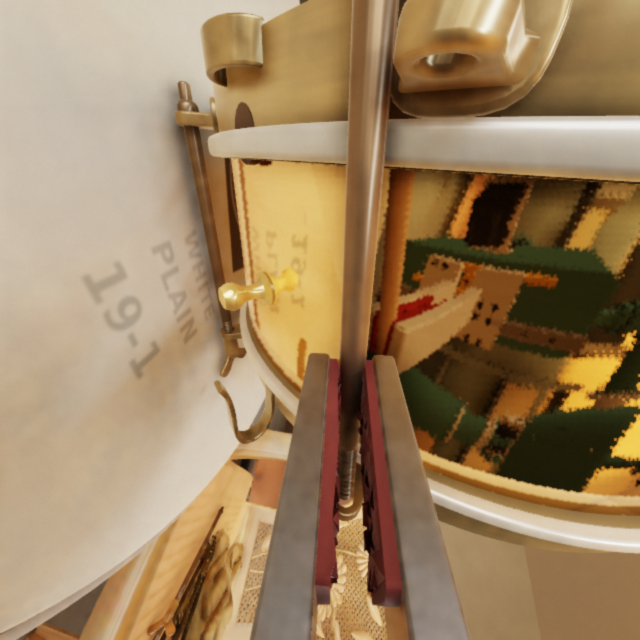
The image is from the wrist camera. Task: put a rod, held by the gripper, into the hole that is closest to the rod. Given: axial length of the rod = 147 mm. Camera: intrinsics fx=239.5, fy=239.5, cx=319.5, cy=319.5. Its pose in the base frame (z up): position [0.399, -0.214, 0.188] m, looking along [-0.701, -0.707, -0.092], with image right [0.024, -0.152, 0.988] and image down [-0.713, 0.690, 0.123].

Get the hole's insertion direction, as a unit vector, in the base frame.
[-0.97, 0.23, 0.00]
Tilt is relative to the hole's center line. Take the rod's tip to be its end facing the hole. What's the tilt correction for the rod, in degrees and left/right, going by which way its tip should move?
5.3° left
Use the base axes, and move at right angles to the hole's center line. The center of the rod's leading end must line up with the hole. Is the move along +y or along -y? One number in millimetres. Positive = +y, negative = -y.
-0.2
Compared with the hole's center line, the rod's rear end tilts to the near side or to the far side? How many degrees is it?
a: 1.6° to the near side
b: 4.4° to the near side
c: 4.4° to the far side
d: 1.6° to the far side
c
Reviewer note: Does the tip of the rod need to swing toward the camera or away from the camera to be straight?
The tip needs to swing 4.4° away from the camera.
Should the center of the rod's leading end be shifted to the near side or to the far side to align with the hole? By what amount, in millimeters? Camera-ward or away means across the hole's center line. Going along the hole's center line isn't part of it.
Far side, 0.3 mm
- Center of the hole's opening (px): (345, 495)
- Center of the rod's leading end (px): (344, 491)
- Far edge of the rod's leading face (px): (346, 482)
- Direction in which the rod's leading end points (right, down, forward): [0.01, 0.90, 0.43]
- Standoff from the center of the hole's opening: 3.4 mm
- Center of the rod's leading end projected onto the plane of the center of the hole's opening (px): (343, 496)
